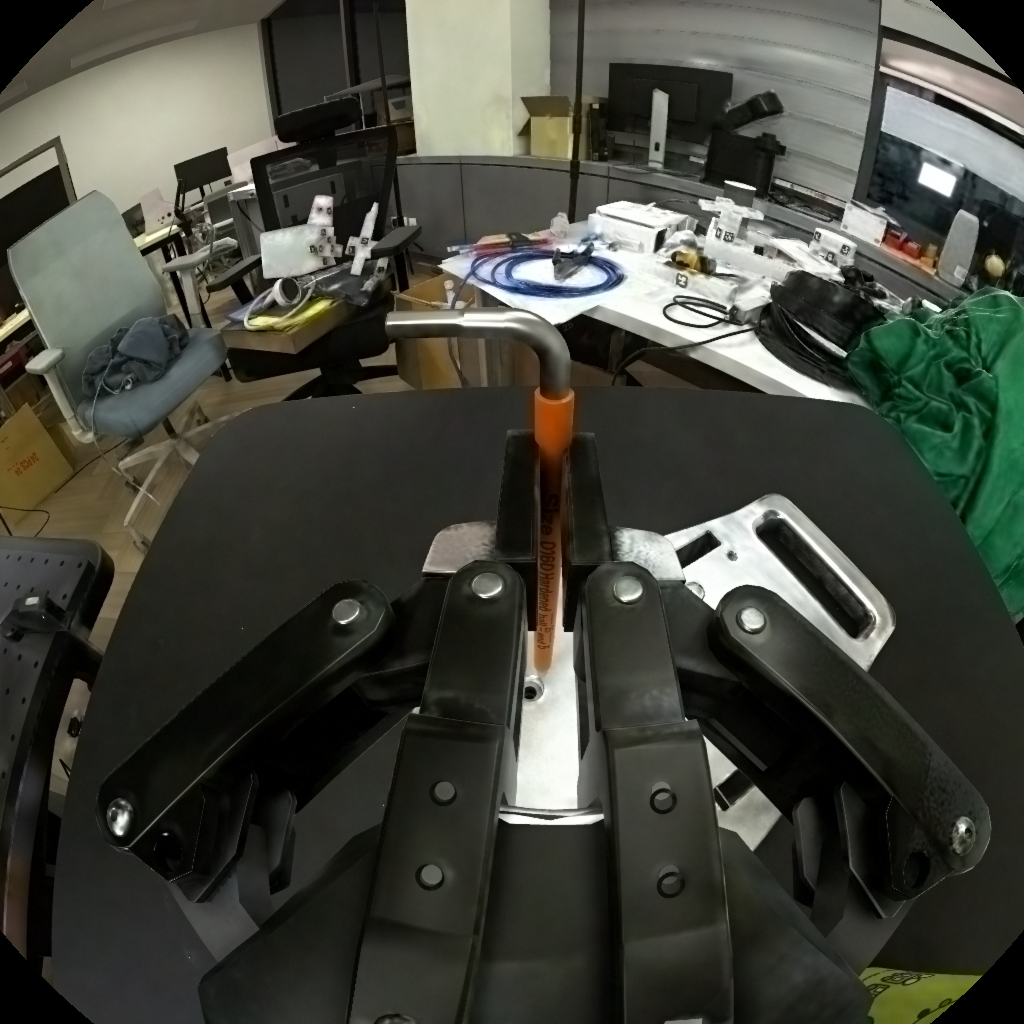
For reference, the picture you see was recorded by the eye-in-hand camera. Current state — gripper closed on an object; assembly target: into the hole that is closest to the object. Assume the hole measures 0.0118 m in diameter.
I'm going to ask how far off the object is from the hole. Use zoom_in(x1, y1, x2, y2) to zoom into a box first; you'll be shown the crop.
zoom_in(500, 630, 600, 730)
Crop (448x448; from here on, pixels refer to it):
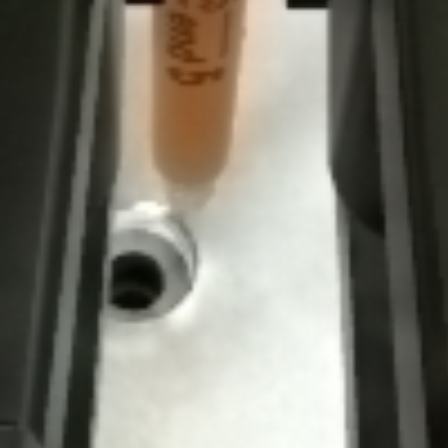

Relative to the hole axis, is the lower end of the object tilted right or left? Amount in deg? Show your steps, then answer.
Lower end at [187, 193]
30 mm back along its center line: [194, 66]
If it were straight, that would be at [200, 70]
The difference has a component of 6.4 px left
At about 11.75 px/mm, that's 6.4 / 11.75 = 0.5 mm
Its back end leans asin(0.5 / 30) = 1° that way, so its lower end points right
=> Right, 1°

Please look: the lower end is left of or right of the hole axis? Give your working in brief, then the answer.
Lower end at [187, 193], hole at [134, 261]
Gap along the axis ≈ 8.6 mm
Pushed straight in, it lands at [184, 222]
Its miss has a component of 46.5 px right
Scale that way ≈ 9.9 px/mm
Offset = 46.5 / 9.9 = 4.7 mm
=> Right

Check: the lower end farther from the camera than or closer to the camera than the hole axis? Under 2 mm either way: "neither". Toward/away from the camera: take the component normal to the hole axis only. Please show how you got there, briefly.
Lower end at [187, 193], hole at [134, 261]
Gap along the axis ≈ 8.6 mm
Pushed straight in, it lands at [184, 222]
Its miss has a component of 42.0 px farther from the camera
Scale that way ≈ 9.13 px/mm
Offset = 42.0 / 9.13 = 4.6 mm
=> Farther

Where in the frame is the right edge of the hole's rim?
[193, 265]

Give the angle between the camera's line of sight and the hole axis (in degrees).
19°
